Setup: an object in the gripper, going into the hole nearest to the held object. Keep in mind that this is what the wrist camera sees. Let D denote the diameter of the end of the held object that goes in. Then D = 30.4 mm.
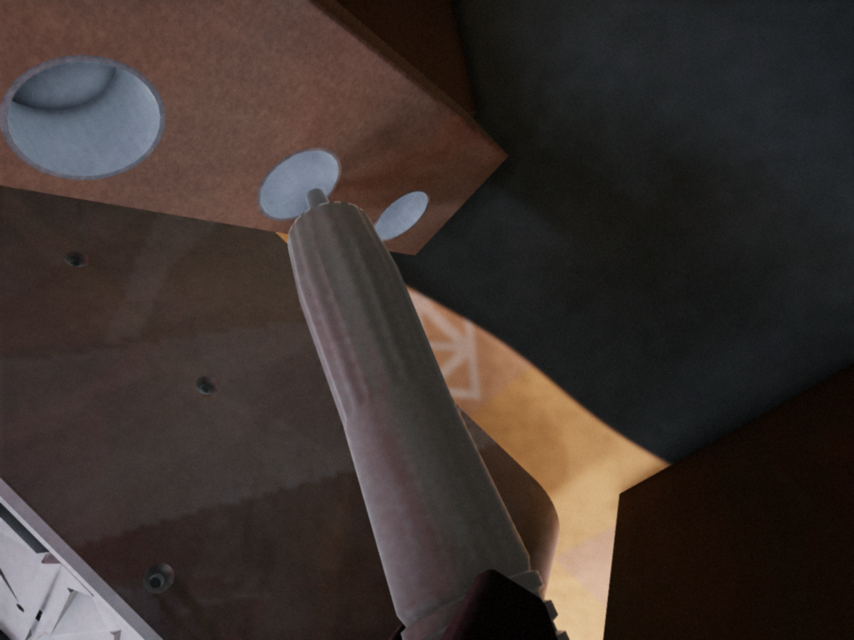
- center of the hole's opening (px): (300, 186)
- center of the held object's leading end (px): (315, 196)
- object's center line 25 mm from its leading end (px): (333, 242)
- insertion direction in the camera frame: [-0.59, -0.76, 0.28]
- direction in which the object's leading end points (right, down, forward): [-0.36, -0.77, 0.53]
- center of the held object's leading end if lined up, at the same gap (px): (308, 195)
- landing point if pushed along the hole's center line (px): (308, 186)

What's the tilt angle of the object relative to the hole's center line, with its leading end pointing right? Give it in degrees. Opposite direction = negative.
+11

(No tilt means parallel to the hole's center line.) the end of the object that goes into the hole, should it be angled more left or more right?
left

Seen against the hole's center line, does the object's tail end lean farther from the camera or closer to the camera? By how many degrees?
16° closer

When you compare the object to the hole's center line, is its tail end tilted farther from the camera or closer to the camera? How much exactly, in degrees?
16° closer
